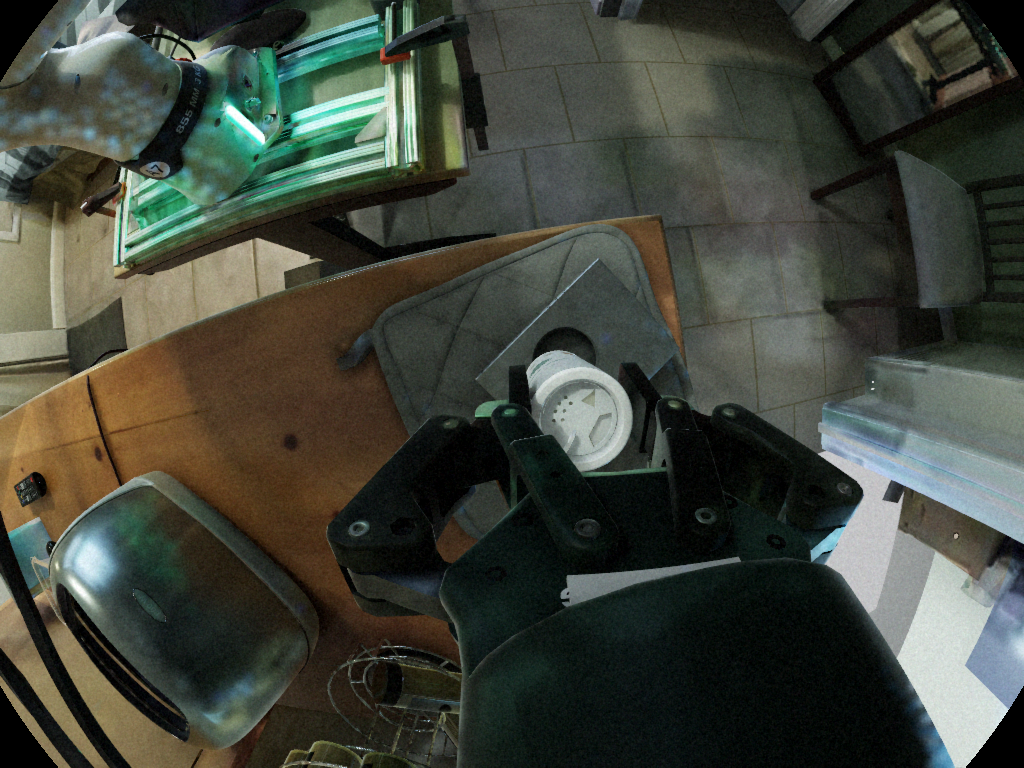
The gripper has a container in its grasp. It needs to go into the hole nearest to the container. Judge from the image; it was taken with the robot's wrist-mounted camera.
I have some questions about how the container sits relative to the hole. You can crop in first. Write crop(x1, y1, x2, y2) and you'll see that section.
crop(480, 270, 680, 470)
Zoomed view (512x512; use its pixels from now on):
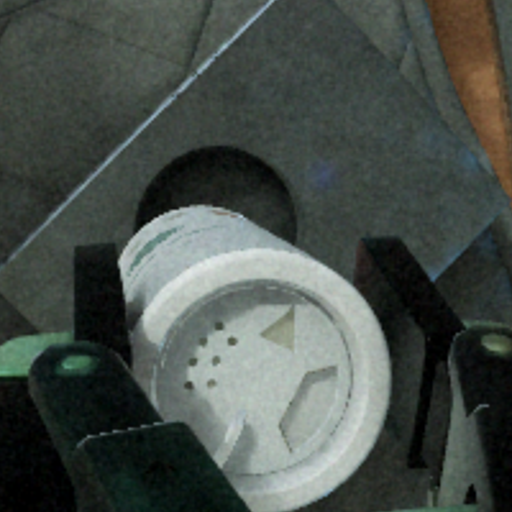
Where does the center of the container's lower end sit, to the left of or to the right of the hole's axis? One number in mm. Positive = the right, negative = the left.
-8.1
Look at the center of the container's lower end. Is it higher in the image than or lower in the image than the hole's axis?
lower
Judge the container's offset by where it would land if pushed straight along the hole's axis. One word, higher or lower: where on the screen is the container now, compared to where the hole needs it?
lower
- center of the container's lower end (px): (200, 294)
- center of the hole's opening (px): (221, 233)
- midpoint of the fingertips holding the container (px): (234, 298)
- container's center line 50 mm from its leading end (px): (227, 339)
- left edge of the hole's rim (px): (133, 232)
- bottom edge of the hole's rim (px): (219, 319)
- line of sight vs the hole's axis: 9°
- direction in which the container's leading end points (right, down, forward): [0.01, -0.17, 0.99]
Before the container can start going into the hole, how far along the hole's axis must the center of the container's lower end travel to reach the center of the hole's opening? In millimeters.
Can't tell exactly from nearly end-on: about 26 to 55 mm. A look from the side would settle it.
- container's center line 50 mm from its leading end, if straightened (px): (227, 335)
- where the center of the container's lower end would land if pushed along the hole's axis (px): (189, 276)
